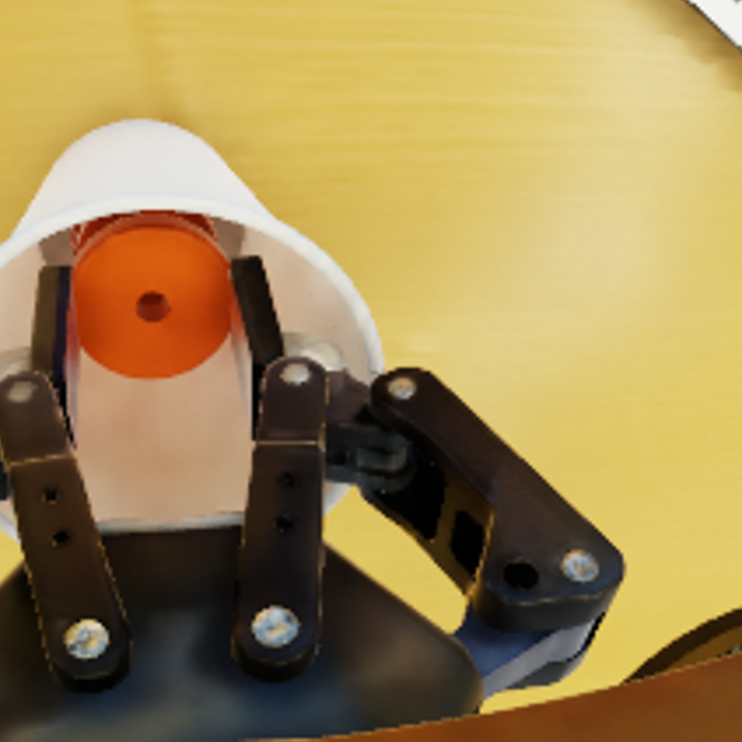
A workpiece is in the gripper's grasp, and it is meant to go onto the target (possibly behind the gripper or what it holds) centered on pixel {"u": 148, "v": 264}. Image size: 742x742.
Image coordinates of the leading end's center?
(150, 290)

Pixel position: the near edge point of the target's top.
(140, 196)

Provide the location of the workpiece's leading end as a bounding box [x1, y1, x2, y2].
[66, 211, 232, 363]

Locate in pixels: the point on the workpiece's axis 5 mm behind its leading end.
(151, 299)

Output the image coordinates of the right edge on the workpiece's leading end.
(232, 280)

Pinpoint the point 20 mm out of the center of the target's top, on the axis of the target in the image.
(152, 297)

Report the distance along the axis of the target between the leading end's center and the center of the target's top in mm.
31.0 mm

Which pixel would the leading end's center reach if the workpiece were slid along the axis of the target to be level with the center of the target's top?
(144, 240)

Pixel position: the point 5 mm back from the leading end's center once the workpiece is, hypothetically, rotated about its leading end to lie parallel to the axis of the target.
(151, 299)

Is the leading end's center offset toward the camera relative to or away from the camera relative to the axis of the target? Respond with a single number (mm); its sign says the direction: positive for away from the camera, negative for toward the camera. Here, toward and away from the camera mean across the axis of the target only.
-6.9

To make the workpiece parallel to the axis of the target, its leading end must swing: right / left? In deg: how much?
1° right
